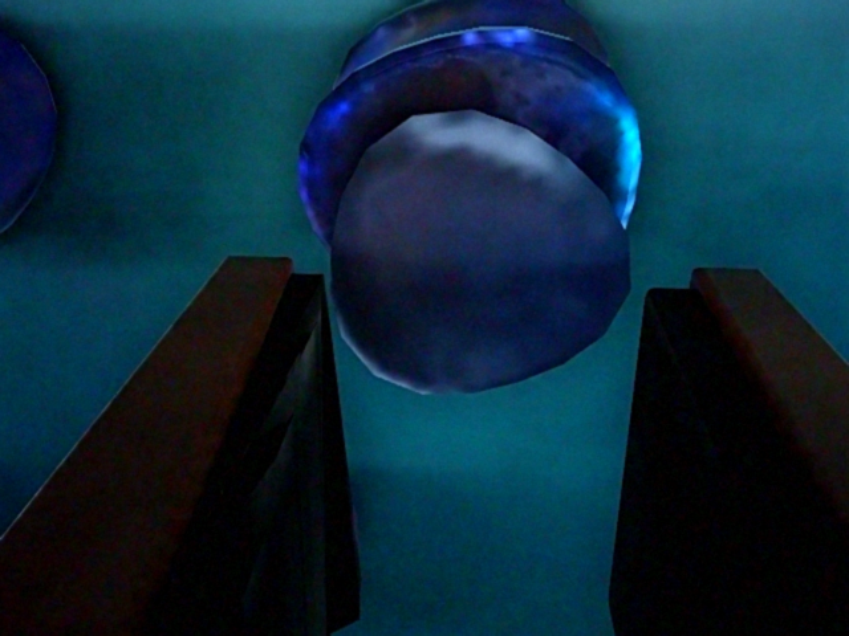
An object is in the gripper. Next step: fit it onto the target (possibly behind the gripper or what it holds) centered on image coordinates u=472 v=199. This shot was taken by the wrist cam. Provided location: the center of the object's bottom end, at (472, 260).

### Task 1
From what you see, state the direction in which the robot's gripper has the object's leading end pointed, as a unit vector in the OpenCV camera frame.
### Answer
[0.03, -0.43, 0.90]
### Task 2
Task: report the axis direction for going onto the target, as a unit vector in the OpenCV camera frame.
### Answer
[0.05, -0.43, 0.90]
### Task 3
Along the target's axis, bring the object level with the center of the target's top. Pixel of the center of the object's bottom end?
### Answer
(472, 246)
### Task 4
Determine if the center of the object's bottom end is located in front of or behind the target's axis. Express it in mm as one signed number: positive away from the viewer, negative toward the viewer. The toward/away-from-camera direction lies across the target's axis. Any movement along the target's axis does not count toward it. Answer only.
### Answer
3.4
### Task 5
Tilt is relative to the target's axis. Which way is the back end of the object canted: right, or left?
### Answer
It's canted right.
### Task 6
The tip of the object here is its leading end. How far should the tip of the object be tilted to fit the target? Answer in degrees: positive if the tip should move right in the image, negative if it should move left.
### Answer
+2°
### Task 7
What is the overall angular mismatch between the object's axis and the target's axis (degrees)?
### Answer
2
